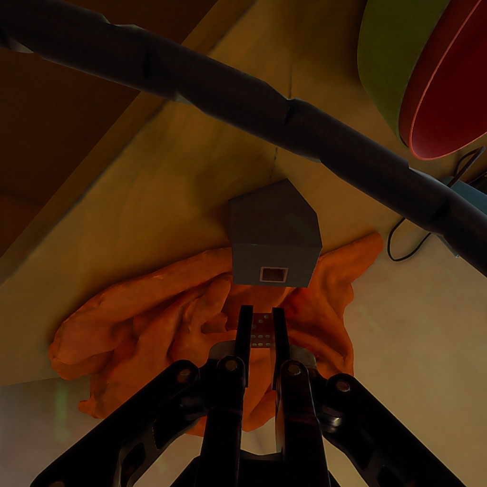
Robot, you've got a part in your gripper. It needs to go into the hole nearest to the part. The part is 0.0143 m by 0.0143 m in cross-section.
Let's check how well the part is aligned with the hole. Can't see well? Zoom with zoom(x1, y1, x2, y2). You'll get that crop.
zoom(200, 230, 330, 360)
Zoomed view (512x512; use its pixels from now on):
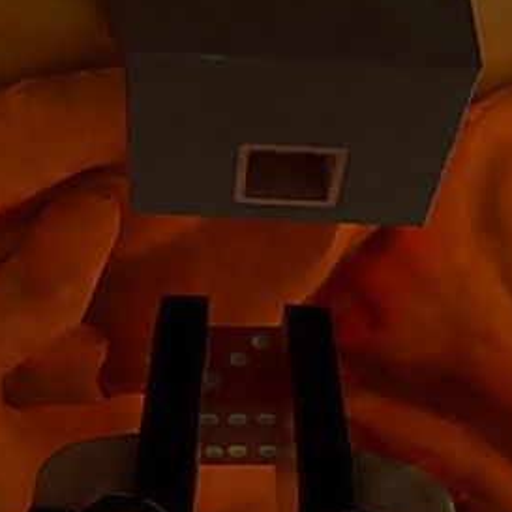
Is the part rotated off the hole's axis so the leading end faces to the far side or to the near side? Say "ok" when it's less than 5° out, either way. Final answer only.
Far side
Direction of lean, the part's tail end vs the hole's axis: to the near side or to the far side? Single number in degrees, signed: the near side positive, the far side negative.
15
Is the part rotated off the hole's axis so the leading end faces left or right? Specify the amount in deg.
0°
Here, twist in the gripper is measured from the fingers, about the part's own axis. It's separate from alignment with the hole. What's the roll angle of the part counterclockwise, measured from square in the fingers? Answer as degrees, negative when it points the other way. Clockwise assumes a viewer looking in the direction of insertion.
6
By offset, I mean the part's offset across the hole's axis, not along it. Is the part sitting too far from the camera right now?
No
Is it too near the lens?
Yes
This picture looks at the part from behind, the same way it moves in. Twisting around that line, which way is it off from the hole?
Counterclockwise.
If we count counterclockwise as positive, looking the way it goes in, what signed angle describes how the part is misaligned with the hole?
6°
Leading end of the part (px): [239, 356]
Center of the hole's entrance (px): [289, 176]
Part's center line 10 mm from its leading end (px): [238, 411]
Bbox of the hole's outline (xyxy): [243, 149, 337, 201]
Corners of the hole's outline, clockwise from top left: [248, 149], [337, 153], [327, 201], [243, 197]
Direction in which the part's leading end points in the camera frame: [0.06, -0.57, 0.82]
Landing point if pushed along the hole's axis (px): [240, 166]
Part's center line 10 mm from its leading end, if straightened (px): [238, 421]
